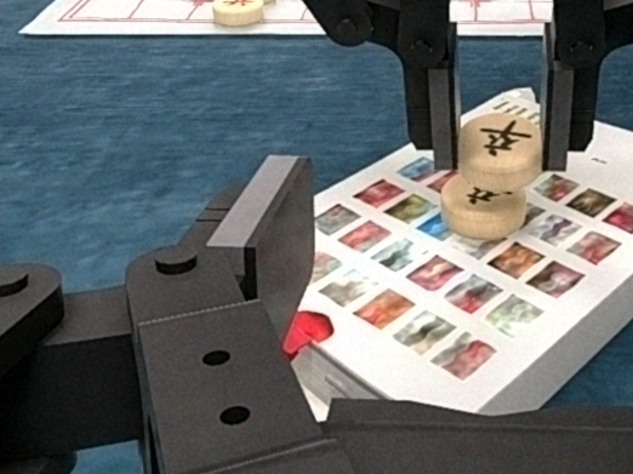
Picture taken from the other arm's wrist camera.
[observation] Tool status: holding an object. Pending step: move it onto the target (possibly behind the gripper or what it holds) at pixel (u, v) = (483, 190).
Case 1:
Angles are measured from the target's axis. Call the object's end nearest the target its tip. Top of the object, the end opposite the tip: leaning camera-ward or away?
Camera-ward
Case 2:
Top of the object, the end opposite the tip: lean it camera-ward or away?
Away
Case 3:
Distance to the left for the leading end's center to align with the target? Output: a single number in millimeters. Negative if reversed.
5
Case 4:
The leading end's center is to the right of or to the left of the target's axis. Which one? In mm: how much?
Right, 5 mm
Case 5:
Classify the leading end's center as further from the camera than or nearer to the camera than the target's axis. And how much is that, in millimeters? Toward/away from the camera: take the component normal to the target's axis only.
Nearer, 4 mm
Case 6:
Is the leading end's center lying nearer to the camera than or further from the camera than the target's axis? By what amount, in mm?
Nearer, 4 mm
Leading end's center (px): x=499, y=164
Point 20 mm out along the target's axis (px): x=484, y=130
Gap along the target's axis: 11 mm
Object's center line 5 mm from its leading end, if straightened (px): x=500, y=149
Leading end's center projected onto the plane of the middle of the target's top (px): x=498, y=198
